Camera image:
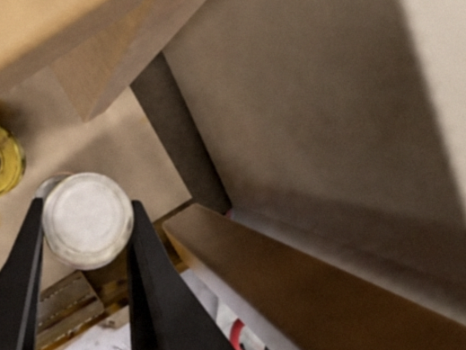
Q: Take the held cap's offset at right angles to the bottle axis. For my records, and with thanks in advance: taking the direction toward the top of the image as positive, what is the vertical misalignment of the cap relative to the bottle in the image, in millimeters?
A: -3.7 mm
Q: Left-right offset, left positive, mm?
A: -8.2 mm
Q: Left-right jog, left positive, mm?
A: 8.2 mm
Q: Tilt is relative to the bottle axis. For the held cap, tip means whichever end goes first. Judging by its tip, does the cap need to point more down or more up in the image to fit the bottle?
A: up
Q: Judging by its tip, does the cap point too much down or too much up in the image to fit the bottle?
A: down
